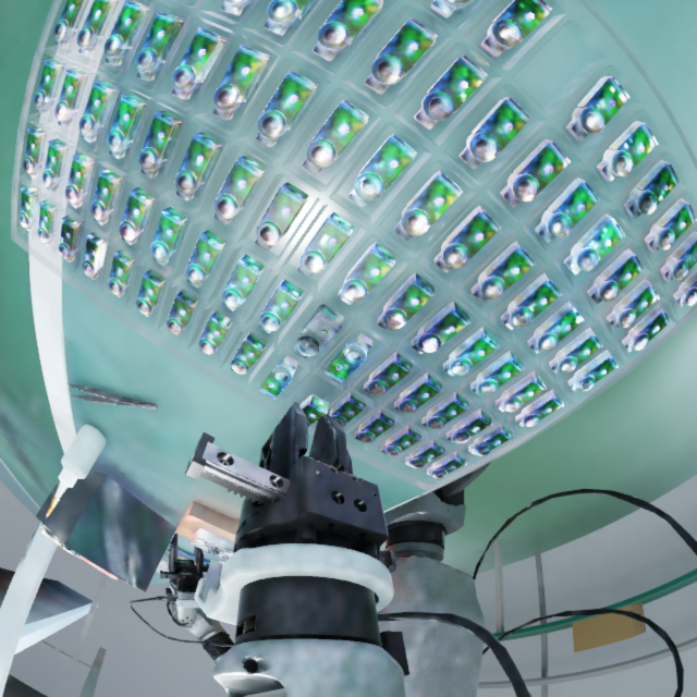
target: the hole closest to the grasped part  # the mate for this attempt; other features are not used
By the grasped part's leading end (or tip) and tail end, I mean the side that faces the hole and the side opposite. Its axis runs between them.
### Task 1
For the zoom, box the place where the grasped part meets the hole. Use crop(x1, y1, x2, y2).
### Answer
crop(260, 340, 390, 470)
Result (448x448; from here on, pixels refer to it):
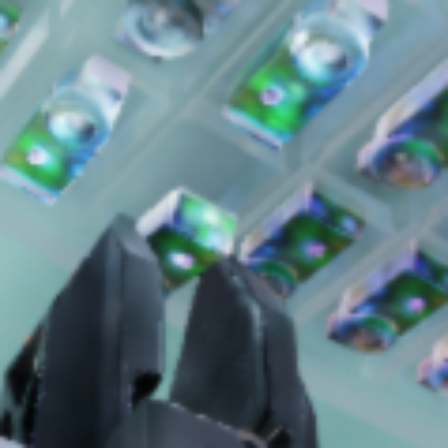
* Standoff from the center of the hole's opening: 5.0 mm
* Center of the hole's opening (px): [176, 204]
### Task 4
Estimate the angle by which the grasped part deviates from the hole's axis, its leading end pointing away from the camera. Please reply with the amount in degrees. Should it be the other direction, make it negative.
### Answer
-7
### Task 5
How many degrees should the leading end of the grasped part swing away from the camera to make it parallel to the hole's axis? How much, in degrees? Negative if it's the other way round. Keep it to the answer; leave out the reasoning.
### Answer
7
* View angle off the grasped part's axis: 58°
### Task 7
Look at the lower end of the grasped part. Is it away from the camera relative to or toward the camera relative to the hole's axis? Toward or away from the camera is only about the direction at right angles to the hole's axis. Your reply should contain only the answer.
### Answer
Away
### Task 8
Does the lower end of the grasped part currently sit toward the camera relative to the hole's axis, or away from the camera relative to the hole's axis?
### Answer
Away
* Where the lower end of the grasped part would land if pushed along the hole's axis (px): [171, 217]
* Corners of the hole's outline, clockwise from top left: [183, 114], [289, 176], [170, 281], [75, 228]
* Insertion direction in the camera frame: [0.13, -0.63, 0.77]
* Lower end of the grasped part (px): [165, 237]
